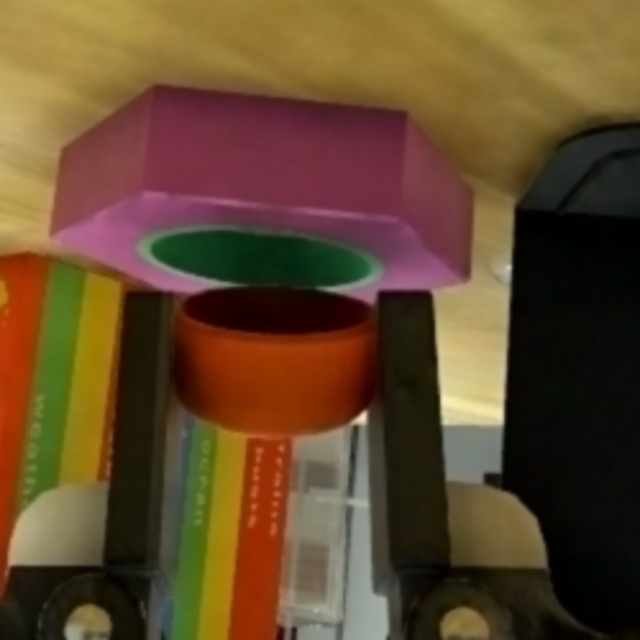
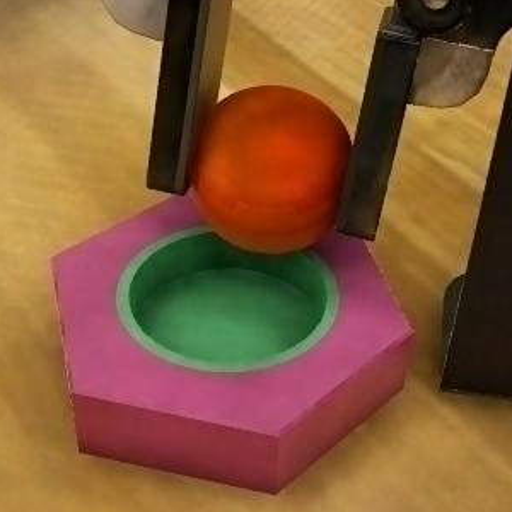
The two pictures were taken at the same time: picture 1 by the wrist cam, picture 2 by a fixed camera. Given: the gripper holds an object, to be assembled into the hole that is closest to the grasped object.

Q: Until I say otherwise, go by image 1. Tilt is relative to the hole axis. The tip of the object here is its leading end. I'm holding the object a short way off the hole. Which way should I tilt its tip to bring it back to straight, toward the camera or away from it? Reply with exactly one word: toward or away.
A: away
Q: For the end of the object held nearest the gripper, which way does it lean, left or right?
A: right
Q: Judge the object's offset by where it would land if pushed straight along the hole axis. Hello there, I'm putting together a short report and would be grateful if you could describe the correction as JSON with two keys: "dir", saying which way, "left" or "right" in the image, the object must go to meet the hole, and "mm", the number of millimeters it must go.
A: {"dir": "left", "mm": 3}
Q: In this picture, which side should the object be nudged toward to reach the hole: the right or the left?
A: It should be nudged toward the left.
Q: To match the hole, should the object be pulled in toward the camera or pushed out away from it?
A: Pushed out
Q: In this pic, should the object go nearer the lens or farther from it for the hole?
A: Farther
